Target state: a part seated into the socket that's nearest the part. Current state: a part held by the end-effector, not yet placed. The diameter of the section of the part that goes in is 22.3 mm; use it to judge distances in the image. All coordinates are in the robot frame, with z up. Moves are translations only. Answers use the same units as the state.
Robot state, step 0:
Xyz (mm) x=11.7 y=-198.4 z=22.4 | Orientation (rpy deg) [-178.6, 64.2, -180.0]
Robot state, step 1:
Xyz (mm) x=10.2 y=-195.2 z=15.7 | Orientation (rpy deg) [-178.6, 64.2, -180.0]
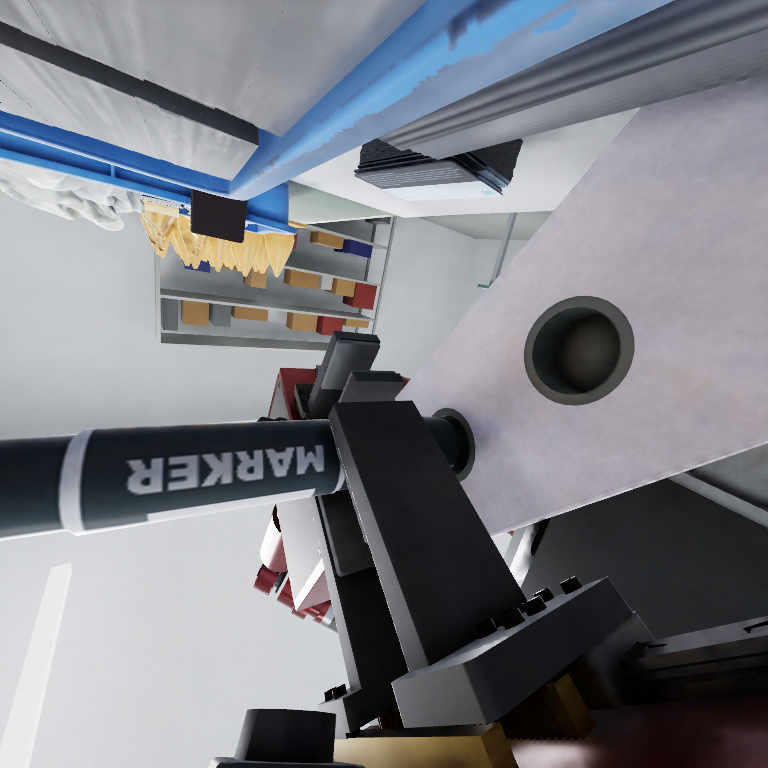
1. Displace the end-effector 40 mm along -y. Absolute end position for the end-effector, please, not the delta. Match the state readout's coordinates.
x=10.2 y=-235.2 z=15.7
